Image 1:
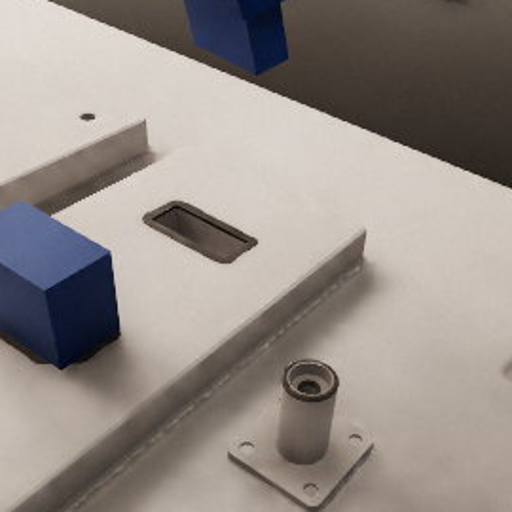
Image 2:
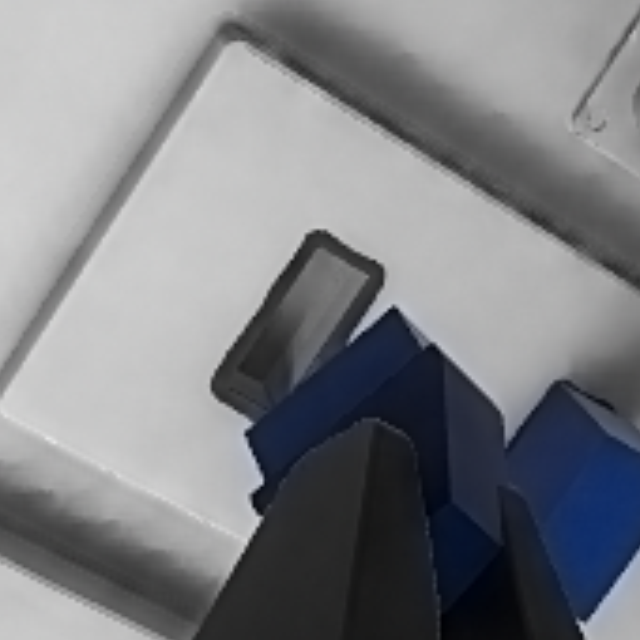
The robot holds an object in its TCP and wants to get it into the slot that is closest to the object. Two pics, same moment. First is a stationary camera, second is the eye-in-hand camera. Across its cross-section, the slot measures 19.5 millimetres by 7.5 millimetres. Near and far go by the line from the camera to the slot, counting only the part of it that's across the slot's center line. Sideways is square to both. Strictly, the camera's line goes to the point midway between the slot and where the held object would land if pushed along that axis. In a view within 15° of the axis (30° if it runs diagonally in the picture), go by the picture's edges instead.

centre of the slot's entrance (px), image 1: (199, 230)
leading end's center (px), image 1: (240, 51)
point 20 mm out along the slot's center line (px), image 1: (197, 138)
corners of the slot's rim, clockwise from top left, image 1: (150, 219), (176, 204), (249, 241), (224, 258)
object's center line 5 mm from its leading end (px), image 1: (234, 21)
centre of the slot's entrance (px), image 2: (297, 332)
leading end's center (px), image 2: (339, 389)
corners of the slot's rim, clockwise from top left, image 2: (318, 245), (372, 277), (278, 416), (223, 386)
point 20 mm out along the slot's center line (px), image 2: (336, 397)
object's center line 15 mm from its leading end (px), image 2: (391, 484)
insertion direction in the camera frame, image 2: [-0.18, -0.22, 0.96]
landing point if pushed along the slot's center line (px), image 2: (270, 274)
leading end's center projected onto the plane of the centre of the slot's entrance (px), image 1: (236, 224)
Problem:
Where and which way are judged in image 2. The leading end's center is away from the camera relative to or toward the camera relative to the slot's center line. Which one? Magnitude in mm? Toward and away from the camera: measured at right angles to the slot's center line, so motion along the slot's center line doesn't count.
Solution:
7.7 mm toward
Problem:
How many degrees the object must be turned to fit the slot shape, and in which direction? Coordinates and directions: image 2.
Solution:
14.5° counterclockwise
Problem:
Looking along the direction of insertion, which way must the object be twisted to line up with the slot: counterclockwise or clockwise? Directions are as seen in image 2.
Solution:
counterclockwise
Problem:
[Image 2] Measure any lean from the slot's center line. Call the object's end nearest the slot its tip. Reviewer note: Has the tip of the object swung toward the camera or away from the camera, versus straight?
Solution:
The tip has swung 12.9° toward the camera.
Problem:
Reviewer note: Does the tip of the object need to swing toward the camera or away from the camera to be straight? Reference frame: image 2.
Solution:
The tip needs to swing 12.9° away from the camera.
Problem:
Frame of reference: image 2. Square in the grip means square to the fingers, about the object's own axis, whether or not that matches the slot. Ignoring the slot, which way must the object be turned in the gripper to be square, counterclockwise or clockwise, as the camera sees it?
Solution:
It must be turned counterclockwise in the gripper.
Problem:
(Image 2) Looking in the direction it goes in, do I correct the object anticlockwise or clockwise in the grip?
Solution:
anticlockwise
